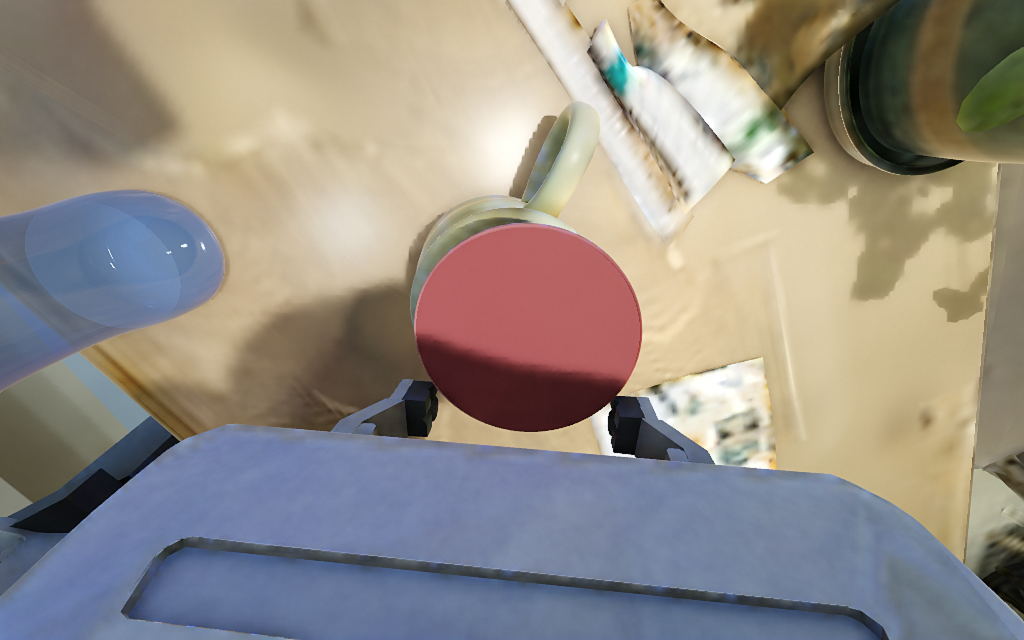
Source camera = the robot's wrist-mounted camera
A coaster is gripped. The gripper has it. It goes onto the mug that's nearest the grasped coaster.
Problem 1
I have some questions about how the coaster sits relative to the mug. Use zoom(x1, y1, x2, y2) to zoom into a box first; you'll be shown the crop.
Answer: zoom(310, 120, 690, 500)
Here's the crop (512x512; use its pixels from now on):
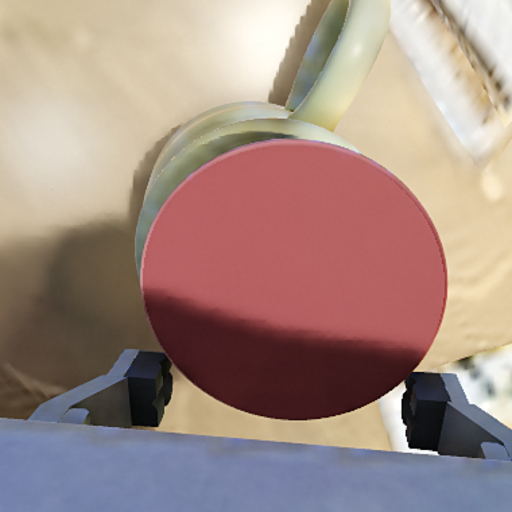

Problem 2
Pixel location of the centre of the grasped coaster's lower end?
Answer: (290, 291)

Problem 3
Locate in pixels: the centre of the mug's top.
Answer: (272, 261)

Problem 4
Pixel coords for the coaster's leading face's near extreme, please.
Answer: (239, 146)

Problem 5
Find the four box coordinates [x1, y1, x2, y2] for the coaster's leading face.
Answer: [143, 139, 445, 413]

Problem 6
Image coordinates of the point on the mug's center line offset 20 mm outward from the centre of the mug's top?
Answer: (280, 283)

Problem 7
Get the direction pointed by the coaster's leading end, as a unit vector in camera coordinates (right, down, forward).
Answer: [0.08, -0.38, 0.92]

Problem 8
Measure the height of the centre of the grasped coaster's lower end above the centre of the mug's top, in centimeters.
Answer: 3.56 cm

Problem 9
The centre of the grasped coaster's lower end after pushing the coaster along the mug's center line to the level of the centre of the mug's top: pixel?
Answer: (274, 250)

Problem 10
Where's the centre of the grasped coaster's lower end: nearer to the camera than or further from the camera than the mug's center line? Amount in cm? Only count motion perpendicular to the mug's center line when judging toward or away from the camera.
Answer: Nearer, 0.38 cm

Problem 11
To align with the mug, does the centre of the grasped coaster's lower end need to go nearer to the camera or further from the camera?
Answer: Further

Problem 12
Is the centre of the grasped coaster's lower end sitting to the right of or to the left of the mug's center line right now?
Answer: Right

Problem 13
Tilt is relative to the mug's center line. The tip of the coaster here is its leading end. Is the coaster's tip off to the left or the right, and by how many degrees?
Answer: The right, 12°
